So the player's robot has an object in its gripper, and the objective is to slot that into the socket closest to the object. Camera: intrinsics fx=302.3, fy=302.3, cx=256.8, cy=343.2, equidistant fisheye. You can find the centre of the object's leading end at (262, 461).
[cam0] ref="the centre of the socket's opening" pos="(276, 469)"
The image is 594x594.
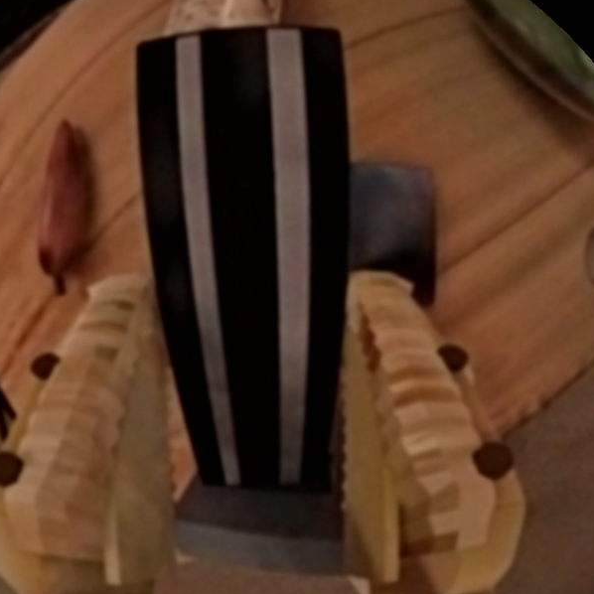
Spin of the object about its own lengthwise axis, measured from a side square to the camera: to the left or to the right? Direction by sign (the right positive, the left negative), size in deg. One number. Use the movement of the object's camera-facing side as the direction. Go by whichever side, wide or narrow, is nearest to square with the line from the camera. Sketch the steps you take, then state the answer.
Across its leading end, its midline runs from (205, 462) to (319, 458)
Square to the camera, that would run from (205, 463) to (318, 457)
So it's rolled about 2° to the left
So: -2
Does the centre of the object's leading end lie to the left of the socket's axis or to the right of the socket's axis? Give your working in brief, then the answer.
Leading end at (262, 461), socket at (276, 469)
Gap along the axis ≈ 3.7 mm
Pushed straight in, it lands at (262, 467)
Its miss has a component of 13.3 px to the left
Scale that way ≈ 2.08 px/mm
Offset = 13.3 / 2.08 = 6.4 mm
So: left
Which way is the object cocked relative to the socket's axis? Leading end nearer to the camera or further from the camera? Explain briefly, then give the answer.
If it were straight, the object would be seen about 52° from end-on
It's seen about 39° from end-on
Its back end leans 52 - 39 = 13° nearer to the camera, so its leading end points further from the camera
So: further
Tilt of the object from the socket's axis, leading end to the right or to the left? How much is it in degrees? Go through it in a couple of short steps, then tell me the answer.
Leading end at (262, 461)
50 mm back along its center line: (257, 377)
If it were straight, that would be at (256, 364)
The difference has a component of 0.8 px to the right
At about 2.54 px/mm, that's 0.8 / 2.54 = 0.3 mm
Its back end leans asin(0.3 / 50) = 0° that way
So: 0°
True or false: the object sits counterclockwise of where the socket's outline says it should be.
True.
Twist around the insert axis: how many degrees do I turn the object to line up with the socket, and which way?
11°, clockwise
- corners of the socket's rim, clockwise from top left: (229, 447), (333, 453), (334, 494), (210, 484)
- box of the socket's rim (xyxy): [210, 447, 334, 494]
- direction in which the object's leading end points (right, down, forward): [0.05, 0.88, 0.47]
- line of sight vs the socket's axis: 51°
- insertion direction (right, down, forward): [0.05, 0.96, 0.26]
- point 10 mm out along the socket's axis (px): (275, 453)
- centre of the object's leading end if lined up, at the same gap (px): (275, 463)
